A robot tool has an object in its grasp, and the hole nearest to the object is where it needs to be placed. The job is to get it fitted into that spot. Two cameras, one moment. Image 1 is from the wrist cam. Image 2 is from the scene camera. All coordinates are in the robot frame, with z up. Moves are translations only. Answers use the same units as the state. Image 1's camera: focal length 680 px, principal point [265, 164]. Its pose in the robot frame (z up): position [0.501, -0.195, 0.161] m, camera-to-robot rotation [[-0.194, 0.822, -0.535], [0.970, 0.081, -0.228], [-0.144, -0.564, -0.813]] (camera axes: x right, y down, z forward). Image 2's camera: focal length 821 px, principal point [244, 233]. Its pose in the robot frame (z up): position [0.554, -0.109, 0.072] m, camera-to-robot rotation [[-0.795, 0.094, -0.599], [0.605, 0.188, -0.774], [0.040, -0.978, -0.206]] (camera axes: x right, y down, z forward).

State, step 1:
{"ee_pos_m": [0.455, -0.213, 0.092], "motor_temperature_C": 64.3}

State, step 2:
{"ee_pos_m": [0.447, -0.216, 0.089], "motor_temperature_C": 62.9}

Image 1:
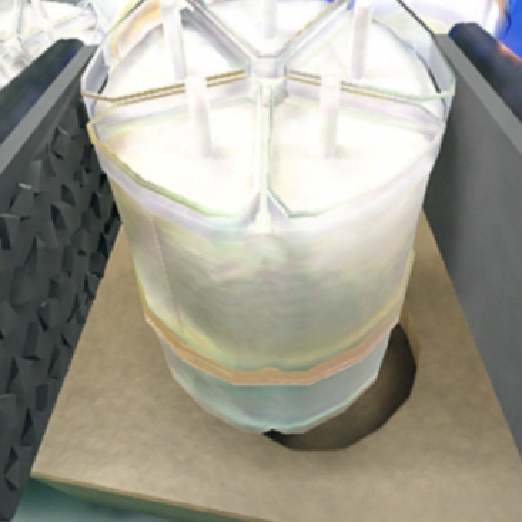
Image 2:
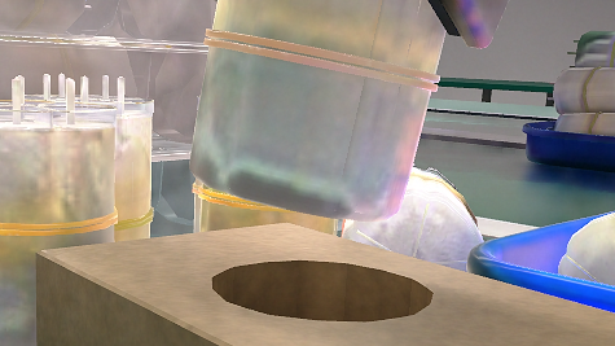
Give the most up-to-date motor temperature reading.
62.9 C

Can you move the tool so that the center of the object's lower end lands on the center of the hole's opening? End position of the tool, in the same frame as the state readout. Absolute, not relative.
[0.443, -0.211, 0.073]

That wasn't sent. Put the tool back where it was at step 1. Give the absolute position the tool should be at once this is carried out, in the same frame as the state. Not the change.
[0.455, -0.213, 0.092]

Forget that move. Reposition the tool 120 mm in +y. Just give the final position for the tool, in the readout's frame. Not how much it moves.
[0.447, -0.096, 0.089]
